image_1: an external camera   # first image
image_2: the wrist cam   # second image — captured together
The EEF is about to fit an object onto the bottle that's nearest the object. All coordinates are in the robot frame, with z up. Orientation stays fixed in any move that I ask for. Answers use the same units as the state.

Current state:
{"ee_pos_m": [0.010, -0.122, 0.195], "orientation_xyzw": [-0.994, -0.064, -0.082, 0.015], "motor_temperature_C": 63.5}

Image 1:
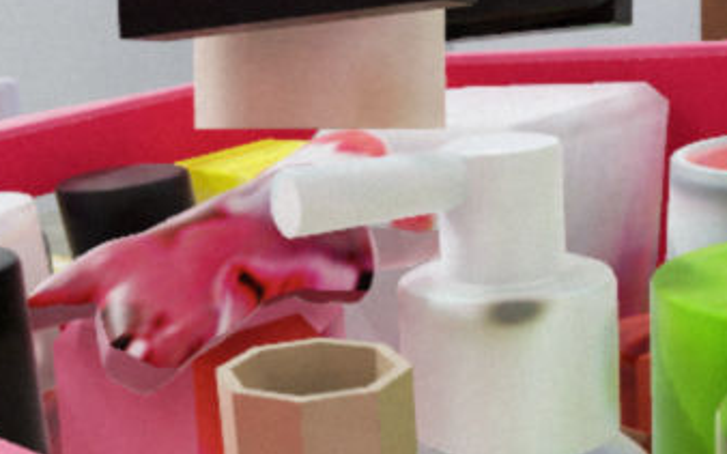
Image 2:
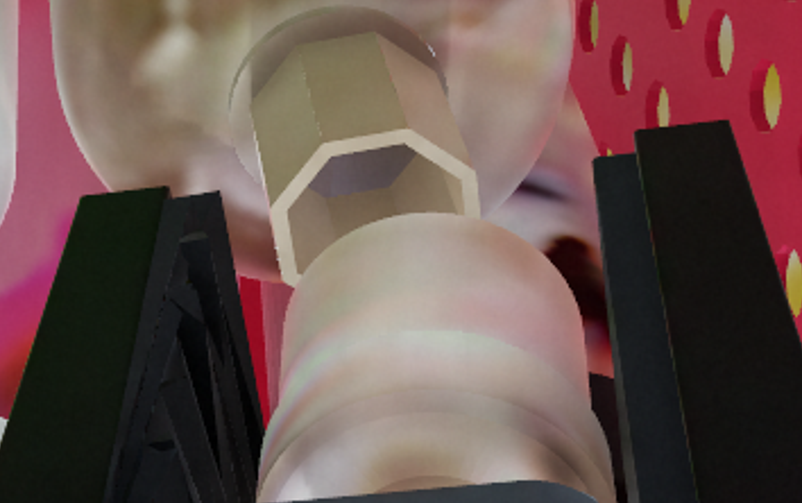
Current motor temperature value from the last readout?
63.5 C
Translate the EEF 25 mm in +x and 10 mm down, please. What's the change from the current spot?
[0.025, 0.000, -0.010]
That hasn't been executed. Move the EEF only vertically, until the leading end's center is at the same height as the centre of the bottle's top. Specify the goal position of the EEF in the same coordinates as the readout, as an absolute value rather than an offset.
[0.010, -0.122, 0.169]
